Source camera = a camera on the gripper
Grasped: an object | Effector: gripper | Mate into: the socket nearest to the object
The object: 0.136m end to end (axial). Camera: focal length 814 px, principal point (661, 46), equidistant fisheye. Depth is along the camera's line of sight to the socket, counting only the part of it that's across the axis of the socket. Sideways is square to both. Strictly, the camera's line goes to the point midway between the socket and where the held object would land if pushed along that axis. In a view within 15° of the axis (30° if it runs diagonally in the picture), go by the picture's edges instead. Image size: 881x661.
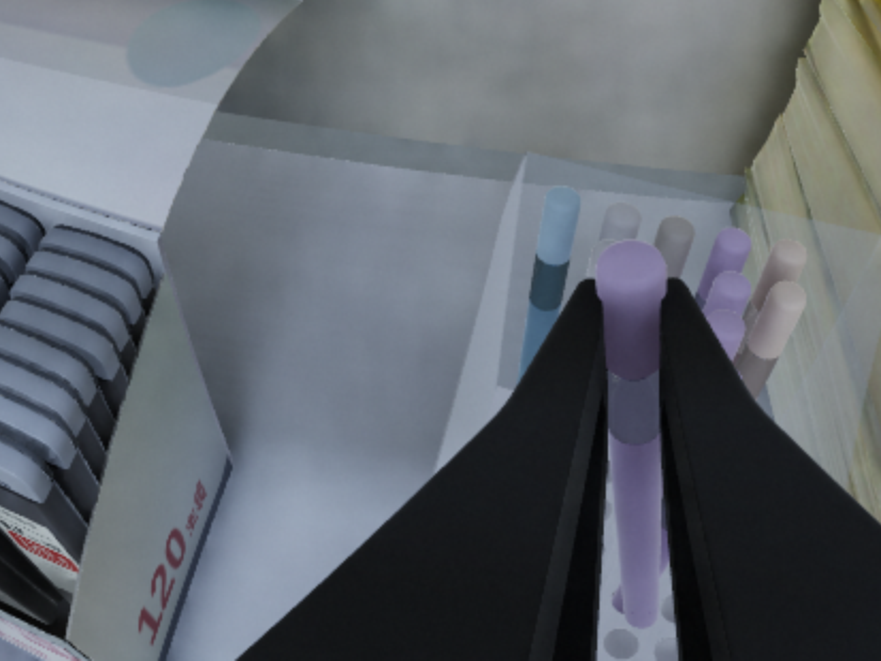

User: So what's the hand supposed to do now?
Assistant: Tilt the object's top 10° right and 6° to the far side, pivoting on its leading end. Move the object 3.4 mm to the near side. Then guide it straight in.

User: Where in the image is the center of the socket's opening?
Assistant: (621, 643)

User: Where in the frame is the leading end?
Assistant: (641, 615)

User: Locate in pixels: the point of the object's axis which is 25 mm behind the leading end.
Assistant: (640, 582)

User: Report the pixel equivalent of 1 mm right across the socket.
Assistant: 3.7

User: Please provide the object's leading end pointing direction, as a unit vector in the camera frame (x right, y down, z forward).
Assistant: [-0.01, 0.85, 0.53]

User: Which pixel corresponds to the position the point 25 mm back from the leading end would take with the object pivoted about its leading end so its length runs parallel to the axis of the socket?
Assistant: (662, 581)

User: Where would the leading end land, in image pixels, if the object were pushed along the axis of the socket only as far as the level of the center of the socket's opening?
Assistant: (628, 635)

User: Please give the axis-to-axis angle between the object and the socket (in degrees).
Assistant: 12

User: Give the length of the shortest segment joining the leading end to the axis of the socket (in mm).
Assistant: 3.4
